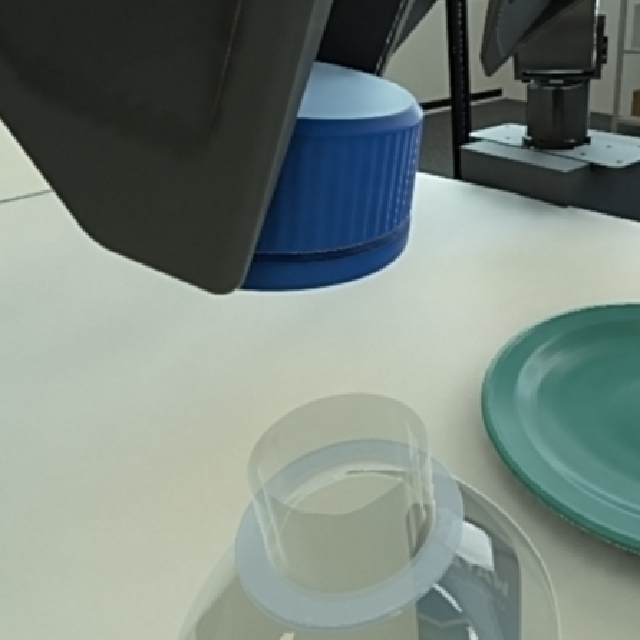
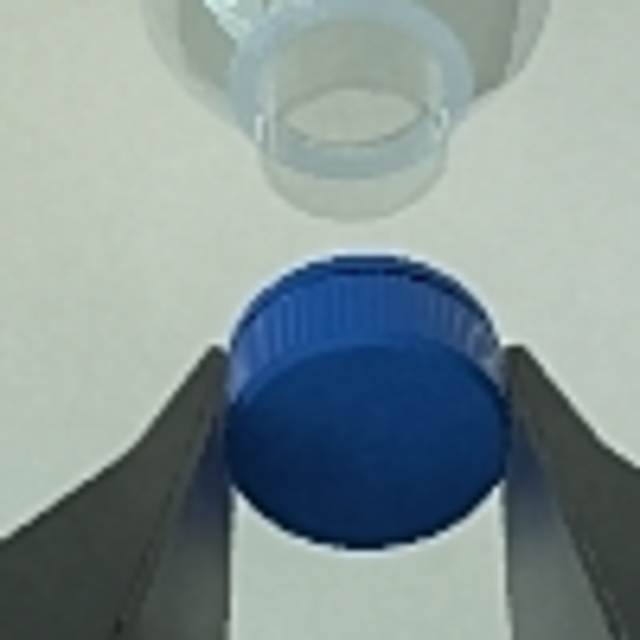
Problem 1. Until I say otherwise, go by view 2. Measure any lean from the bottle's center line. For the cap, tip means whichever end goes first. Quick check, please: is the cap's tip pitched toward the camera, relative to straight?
No
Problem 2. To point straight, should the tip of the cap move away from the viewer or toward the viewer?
toward
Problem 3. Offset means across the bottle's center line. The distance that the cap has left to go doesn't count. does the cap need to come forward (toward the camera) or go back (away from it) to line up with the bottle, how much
forward, 3 mm
